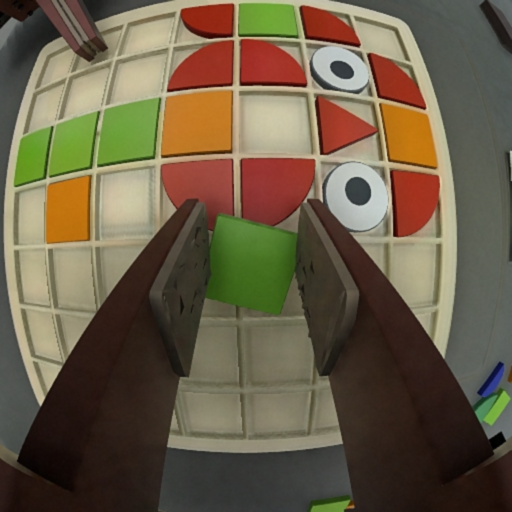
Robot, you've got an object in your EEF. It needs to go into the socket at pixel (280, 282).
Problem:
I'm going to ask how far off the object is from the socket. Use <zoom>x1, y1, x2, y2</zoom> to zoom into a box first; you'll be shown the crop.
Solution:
<zoom>130, 140, 370, 380</zoom>
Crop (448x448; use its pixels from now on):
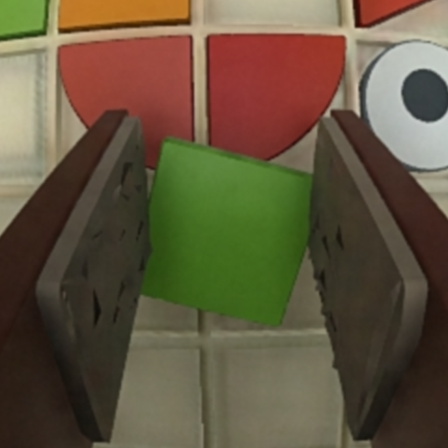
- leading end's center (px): (224, 231)
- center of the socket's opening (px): (280, 266)
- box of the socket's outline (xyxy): [206, 191, 350, 338]
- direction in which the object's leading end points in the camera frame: [-0.02, -0.25, 0.97]

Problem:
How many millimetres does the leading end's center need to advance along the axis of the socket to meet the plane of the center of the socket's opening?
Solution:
Can't tell exactly when looking along the axis: roughly 4 to 15 mm. A look from the side would settle it.
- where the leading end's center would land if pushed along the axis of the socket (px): (225, 228)

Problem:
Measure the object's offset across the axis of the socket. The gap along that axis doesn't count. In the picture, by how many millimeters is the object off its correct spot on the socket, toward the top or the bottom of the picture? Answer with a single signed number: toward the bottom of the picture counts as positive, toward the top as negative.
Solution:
-7 mm

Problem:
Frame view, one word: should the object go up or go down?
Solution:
down

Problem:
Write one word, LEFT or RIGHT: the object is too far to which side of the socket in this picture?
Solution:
LEFT

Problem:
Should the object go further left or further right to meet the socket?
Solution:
right

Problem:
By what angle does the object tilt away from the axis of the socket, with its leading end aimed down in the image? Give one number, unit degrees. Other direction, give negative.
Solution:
-11

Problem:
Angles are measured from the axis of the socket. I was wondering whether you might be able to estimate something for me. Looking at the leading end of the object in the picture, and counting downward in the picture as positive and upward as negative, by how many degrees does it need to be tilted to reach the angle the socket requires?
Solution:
+11°

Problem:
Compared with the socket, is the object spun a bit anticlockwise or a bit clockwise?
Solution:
clockwise

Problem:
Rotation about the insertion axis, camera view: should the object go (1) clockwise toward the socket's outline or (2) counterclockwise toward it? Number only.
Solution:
2
